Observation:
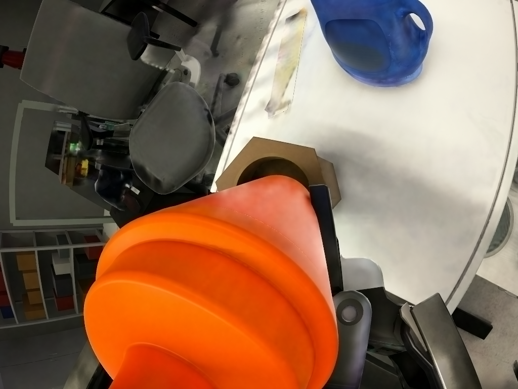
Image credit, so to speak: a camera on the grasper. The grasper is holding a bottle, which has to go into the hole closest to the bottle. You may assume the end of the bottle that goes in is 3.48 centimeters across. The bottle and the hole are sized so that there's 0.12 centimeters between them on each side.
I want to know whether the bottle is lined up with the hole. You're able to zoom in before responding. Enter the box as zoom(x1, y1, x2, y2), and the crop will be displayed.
zoom(160, 70, 410, 320)
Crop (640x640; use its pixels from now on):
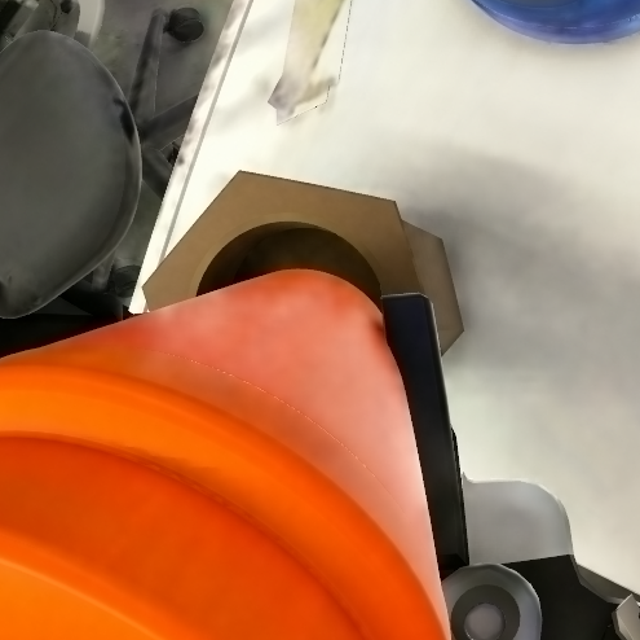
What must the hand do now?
Shift the bottle 3.1 mm left and 7.4 mm up in the image. Then slide it straight in.
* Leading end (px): (300, 365)
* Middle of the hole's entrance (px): (288, 320)
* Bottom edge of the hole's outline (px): (287, 416)
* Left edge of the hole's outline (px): (192, 318)
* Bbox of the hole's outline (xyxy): [193, 221, 386, 416]
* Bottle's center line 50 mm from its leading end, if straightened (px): (245, 456)
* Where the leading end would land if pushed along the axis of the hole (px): (304, 359)
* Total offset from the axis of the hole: 8.0 mm
